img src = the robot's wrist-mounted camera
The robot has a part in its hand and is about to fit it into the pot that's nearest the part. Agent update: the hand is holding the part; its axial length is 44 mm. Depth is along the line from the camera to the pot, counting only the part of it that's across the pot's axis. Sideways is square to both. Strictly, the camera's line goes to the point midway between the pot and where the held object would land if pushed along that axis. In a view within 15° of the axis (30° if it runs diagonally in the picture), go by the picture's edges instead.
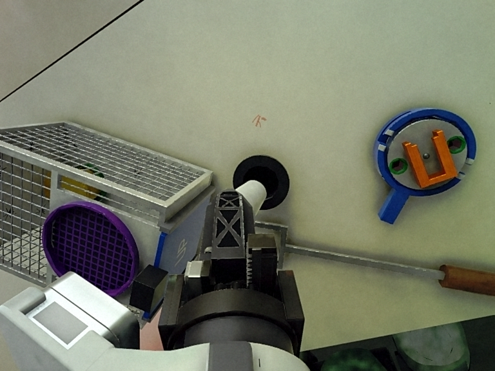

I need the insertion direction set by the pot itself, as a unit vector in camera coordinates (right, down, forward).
[0.21, -0.29, 0.93]
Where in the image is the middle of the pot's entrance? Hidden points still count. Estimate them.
(260, 183)
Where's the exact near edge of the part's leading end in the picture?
(260, 182)
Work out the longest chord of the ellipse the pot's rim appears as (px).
35
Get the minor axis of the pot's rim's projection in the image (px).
33
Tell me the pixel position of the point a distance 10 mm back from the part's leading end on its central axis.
(249, 197)
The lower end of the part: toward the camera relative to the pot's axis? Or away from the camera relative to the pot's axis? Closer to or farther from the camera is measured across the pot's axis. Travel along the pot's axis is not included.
away
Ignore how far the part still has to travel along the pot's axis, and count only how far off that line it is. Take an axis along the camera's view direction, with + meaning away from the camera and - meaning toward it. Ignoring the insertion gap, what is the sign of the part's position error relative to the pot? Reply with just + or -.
+
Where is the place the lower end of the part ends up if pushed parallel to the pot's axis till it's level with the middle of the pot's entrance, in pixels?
(258, 185)
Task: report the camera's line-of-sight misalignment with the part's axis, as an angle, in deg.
41
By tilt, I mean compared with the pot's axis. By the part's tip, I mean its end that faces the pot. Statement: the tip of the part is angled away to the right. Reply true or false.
true
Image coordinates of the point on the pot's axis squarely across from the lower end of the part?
(257, 188)
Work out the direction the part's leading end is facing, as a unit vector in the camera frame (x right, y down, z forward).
[0.47, -0.47, 0.75]
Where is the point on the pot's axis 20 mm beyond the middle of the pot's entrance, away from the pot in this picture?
(256, 190)
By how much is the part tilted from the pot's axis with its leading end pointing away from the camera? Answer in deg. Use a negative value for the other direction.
-20
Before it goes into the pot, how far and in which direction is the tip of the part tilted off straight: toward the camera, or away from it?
20° toward the camera
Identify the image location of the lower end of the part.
(255, 191)
